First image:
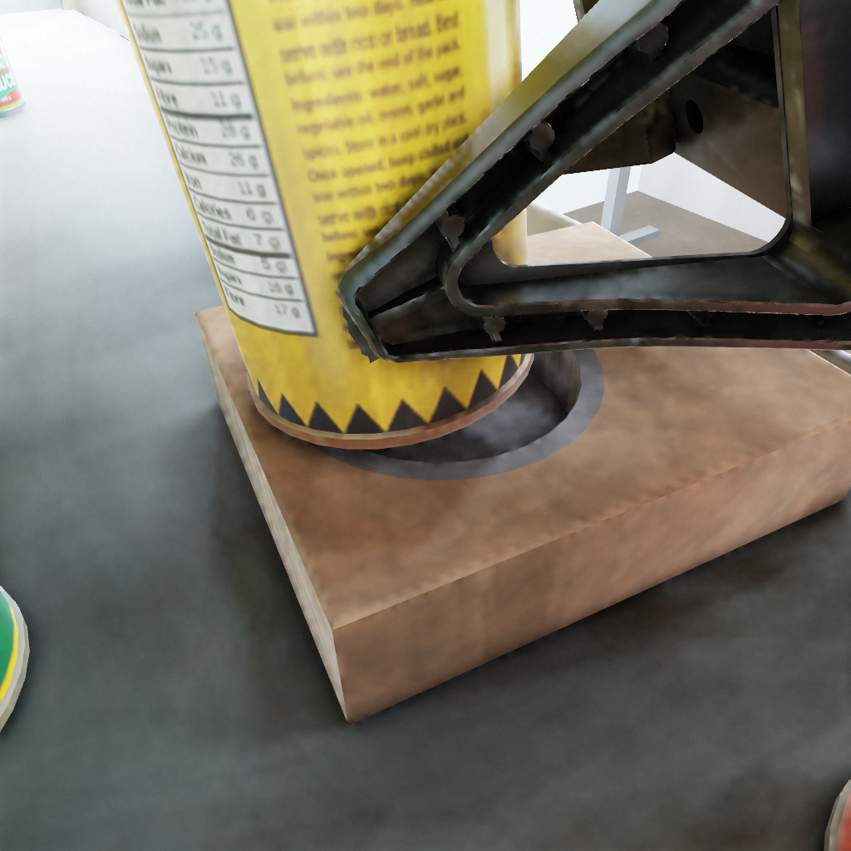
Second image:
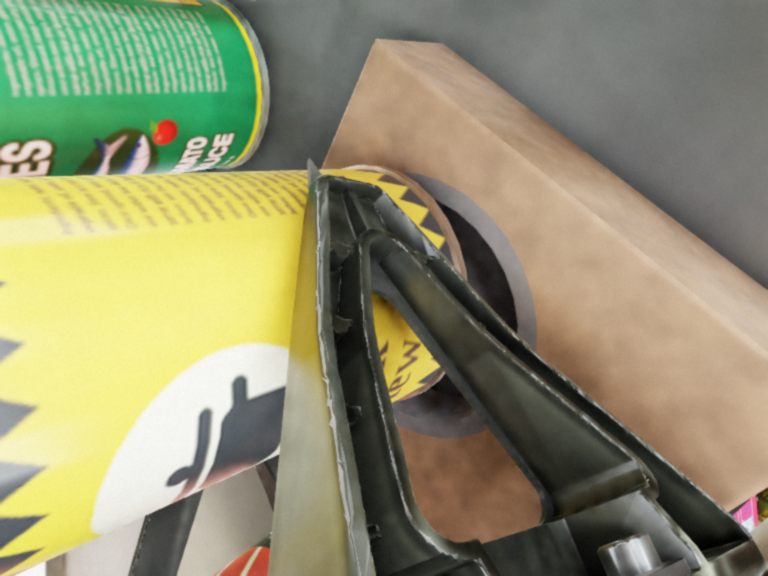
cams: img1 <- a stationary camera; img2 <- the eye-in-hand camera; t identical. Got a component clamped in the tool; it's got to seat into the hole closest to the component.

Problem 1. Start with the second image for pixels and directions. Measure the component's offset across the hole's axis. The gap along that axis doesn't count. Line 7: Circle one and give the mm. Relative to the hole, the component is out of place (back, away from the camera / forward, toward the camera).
Back, away from the camera, 2.8 mm
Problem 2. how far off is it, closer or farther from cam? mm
farther, 2.8 mm
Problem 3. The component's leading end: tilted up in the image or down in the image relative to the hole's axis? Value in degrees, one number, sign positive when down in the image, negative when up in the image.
6
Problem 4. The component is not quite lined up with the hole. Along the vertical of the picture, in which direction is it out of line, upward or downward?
Upward
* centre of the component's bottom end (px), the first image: (391, 356)
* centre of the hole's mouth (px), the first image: (439, 367)
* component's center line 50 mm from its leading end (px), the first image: (336, 65)
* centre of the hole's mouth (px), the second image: (408, 310)
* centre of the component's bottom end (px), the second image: (372, 284)
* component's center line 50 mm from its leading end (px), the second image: (169, 331)
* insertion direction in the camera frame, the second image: [0.63, -0.26, 0.73]
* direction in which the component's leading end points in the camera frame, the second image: [0.67, -0.16, 0.72]
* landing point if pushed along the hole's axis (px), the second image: (384, 279)
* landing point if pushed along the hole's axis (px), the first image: (392, 375)
